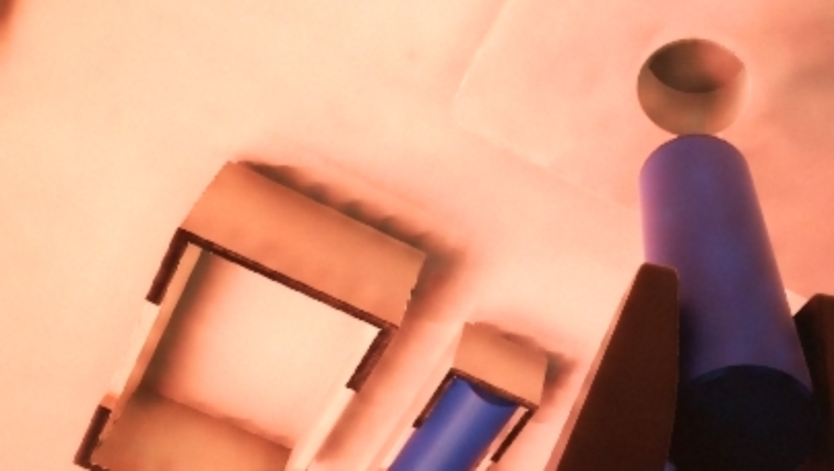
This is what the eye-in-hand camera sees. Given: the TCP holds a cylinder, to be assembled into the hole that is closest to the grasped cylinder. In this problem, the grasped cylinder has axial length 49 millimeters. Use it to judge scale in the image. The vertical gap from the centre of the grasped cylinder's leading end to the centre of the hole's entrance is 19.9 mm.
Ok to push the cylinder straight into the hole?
Not yet. Swing the cylinder's back end 6° left and 5° to the far side, pivoting on its leading end. Move the cylinder 1 mm left and 4 mm to the near side. Then slide it straight in.
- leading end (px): [694, 183]
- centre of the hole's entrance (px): [693, 89]
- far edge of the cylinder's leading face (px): [693, 232]
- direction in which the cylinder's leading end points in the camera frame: [-0.06, -0.42, 0.91]
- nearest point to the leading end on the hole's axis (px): [690, 161]
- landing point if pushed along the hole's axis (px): [696, 110]
